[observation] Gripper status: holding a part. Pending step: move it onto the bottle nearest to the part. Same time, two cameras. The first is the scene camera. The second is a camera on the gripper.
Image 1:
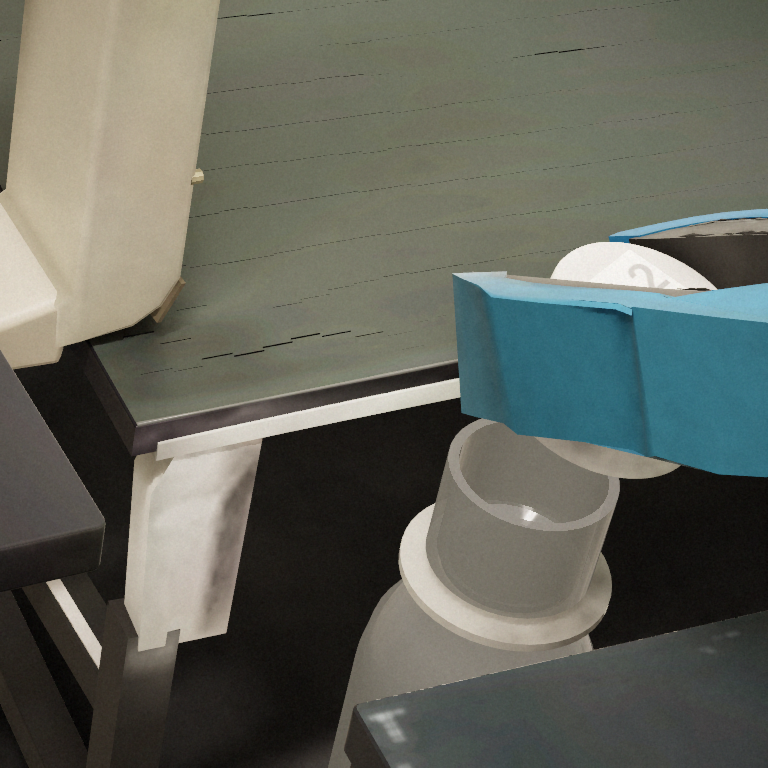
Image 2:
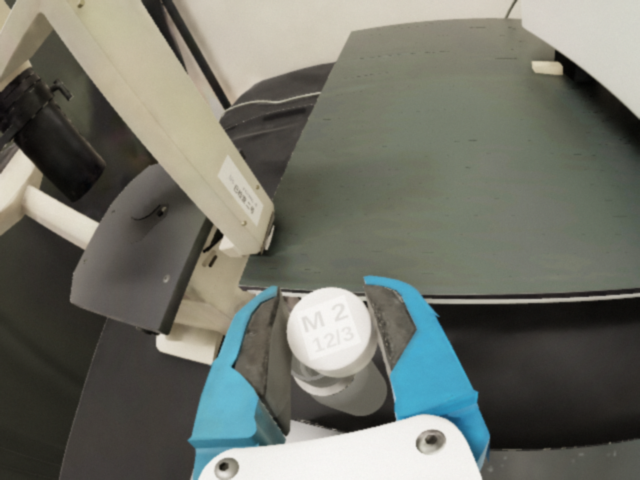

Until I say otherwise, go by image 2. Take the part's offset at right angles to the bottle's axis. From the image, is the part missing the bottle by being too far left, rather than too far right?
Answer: No
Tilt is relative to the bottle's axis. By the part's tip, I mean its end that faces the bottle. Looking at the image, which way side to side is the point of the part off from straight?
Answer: Left
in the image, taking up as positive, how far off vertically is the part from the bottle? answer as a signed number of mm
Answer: +2.5 mm
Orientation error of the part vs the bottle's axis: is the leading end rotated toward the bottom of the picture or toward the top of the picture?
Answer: Up
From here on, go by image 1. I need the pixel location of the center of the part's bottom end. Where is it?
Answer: [600, 404]
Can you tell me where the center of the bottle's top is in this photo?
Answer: [534, 470]
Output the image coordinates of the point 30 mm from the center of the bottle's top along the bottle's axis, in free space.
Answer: [567, 354]
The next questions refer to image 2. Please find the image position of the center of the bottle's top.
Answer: [310, 350]
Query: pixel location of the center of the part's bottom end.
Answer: [338, 339]
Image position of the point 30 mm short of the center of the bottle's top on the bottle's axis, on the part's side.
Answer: [289, 333]
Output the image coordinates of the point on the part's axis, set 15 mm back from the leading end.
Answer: [332, 333]
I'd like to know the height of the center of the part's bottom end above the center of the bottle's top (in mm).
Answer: 8.1
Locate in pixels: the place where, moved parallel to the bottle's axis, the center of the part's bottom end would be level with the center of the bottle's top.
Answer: [342, 343]
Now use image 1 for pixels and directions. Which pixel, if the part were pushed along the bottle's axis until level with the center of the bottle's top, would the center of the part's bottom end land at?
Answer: [591, 434]
